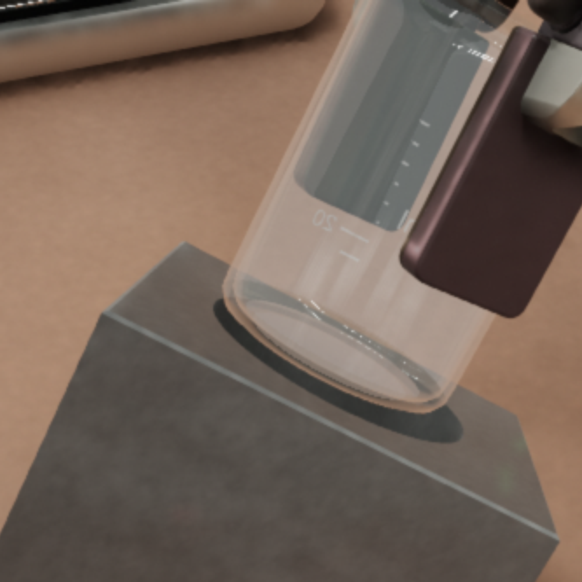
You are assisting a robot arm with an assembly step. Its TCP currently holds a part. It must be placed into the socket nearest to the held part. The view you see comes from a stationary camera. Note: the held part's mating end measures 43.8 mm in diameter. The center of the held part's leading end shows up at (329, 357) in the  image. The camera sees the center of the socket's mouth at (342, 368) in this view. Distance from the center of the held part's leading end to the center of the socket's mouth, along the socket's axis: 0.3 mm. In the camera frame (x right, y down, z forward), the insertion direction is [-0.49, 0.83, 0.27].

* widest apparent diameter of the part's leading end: 238 px
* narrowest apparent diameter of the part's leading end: 52 px
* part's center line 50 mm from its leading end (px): (467, 96)
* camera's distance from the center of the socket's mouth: 21.0 cm
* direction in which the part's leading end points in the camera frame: [-0.50, 0.83, 0.25]
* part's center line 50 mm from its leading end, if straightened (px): (466, 95)
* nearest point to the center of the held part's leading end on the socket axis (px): (343, 366)
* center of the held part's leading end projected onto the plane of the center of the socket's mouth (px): (328, 358)

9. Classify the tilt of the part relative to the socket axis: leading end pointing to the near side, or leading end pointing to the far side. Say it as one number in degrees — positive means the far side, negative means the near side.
-1
